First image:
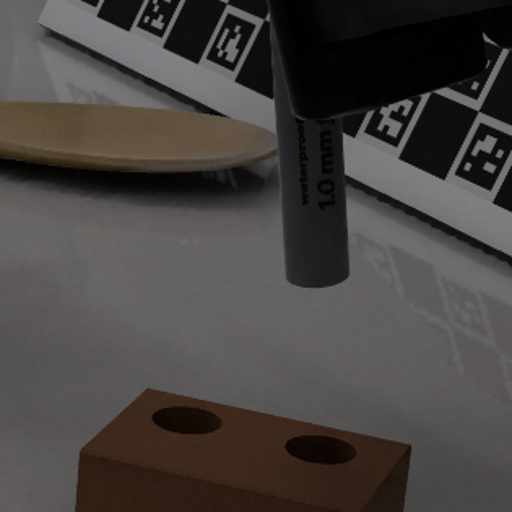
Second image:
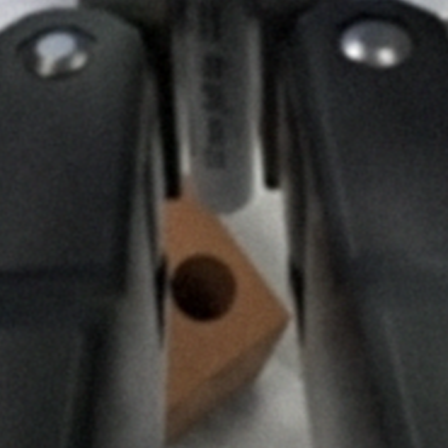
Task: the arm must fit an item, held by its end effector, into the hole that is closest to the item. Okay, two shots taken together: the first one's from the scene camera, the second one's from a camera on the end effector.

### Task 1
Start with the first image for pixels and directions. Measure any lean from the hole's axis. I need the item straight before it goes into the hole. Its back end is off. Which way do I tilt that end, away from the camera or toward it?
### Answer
Away from the camera.
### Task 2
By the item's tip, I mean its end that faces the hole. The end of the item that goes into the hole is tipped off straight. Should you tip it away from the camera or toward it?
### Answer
toward
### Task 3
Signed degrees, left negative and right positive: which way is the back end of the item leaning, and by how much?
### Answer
-9°
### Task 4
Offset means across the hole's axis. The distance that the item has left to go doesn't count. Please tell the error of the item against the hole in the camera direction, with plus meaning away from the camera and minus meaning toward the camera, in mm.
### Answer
+2 mm
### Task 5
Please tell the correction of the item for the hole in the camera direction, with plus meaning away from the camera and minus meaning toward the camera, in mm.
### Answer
-2 mm
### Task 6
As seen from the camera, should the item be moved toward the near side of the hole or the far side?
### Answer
near
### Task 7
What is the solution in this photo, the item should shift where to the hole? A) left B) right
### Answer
B
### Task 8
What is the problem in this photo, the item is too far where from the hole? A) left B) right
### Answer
A
